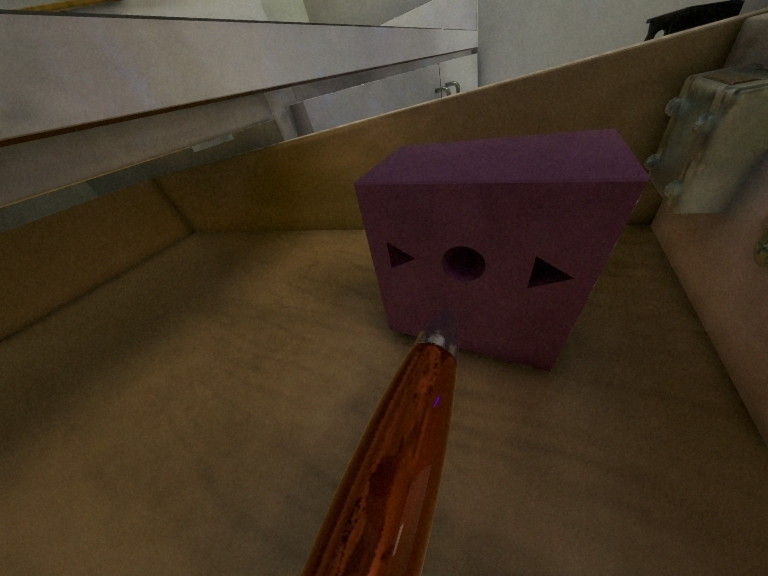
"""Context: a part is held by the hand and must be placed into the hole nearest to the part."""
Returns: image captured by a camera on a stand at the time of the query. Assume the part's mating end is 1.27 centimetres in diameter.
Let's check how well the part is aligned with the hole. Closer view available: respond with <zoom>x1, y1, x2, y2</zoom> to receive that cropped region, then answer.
<zoom>280, 210, 590, 520</zoom>
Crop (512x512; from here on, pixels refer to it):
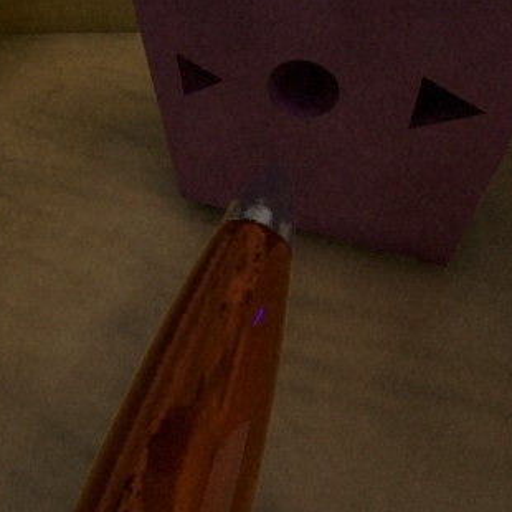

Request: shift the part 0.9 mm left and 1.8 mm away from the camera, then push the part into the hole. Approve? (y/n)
No. Swing the part's rear end 6 deg away from the camera, pivoting on its leading end. Then make that move, and slide it straight in.

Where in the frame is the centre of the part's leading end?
(278, 169)

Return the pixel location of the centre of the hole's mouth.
(301, 90)

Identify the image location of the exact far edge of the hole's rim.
(292, 115)

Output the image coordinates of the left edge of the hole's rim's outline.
(267, 79)

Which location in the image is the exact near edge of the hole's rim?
(311, 61)

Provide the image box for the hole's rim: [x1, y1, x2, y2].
[266, 60, 339, 117]

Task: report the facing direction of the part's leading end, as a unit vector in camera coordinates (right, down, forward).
[0.41, -0.58, 0.71]

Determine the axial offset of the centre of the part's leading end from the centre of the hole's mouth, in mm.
22.4 mm

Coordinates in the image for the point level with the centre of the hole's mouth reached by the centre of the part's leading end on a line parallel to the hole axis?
(308, 84)

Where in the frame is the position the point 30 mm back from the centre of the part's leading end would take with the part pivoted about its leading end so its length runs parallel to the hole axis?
(206, 369)

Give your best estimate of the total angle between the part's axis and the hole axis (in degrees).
6 deg
